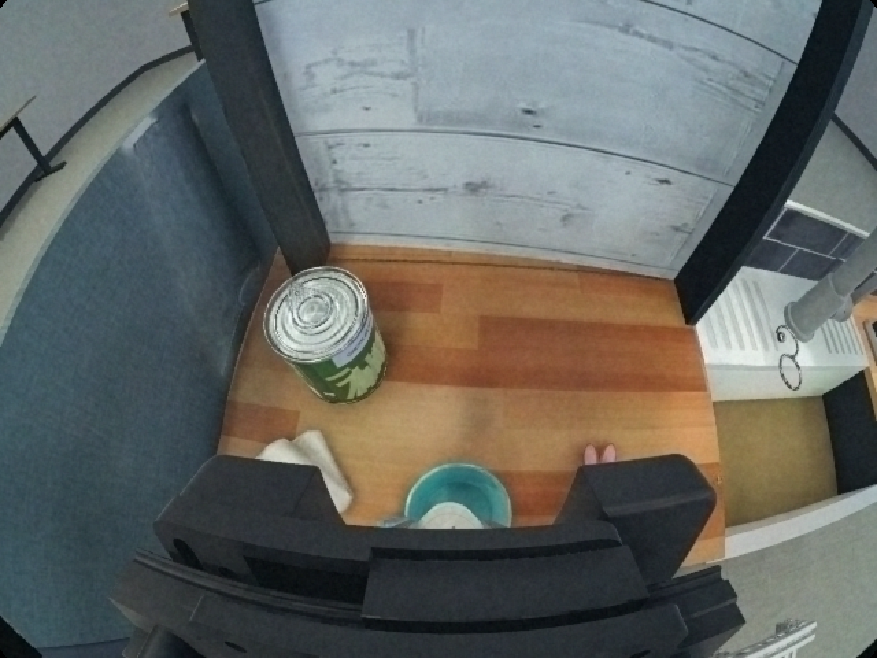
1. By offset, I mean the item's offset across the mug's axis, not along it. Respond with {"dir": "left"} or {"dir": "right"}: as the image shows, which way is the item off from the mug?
{"dir": "left"}

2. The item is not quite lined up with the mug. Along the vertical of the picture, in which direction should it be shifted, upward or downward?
Upward
